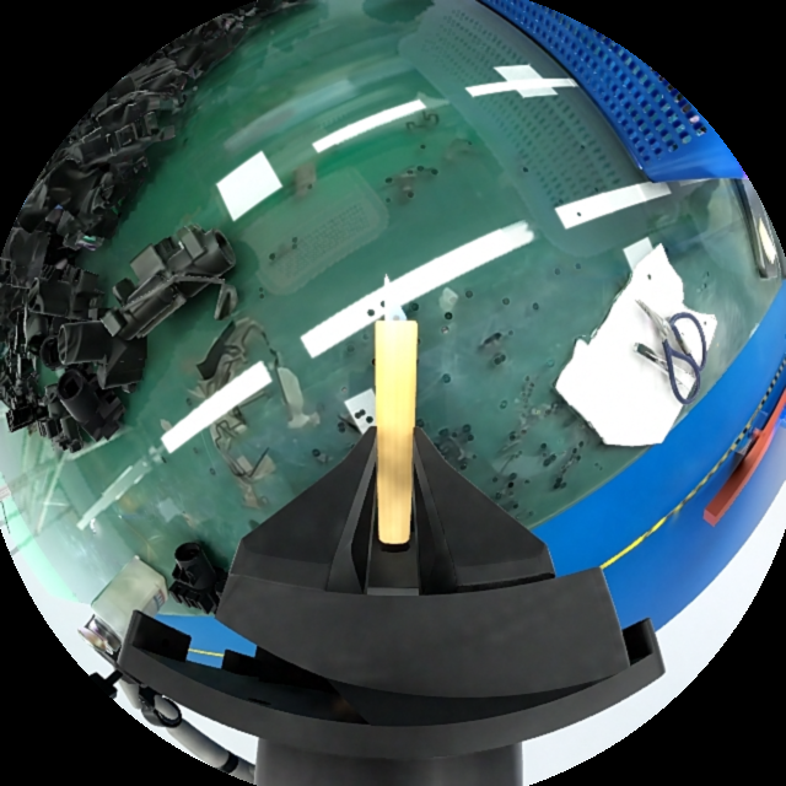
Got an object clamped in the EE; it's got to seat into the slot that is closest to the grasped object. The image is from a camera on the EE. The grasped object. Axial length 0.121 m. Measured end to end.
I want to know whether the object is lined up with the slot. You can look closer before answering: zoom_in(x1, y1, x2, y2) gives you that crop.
zoom_in(320, 450, 460, 590)
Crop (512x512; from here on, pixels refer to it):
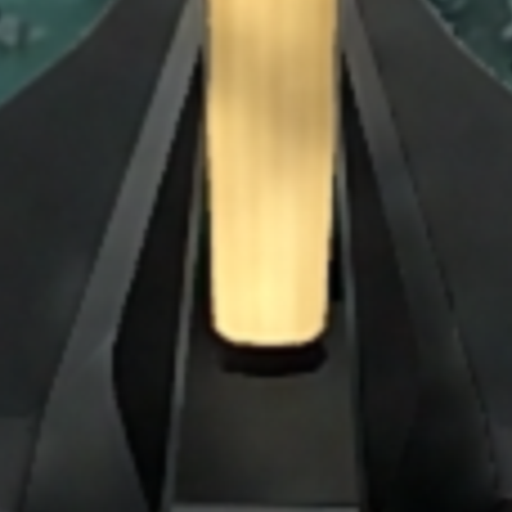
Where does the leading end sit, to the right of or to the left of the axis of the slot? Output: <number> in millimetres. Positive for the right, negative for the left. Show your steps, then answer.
Leading end at (269, 332), slot at (269, 354)
Gap along the axis ≈ 2.6 mm
Pushed straight in, it lands at (269, 341)
Its miss has a component of 0.4 px to the right
Scale that way ≈ 7.3 px/mm
Offset = 0.4 / 7.3 = 0.1 mm
Answer: 0.1
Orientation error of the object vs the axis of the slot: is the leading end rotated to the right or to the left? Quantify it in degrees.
Left, 2°
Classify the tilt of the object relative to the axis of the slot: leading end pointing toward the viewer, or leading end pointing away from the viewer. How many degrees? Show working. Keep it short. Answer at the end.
If it were straight, the object would be seen about 29° from end-on
It's seen about 45° from end-on
Its rear end leans 45 - 29 = 16° away from the viewer, so its leading end points toward the viewer
Answer: Toward, 16°
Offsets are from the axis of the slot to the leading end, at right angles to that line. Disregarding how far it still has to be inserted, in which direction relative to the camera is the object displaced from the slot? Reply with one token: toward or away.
away
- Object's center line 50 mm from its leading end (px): (272, 14)
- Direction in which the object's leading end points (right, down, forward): [-0.01, 0.96, 0.26]
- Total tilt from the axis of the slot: 16°
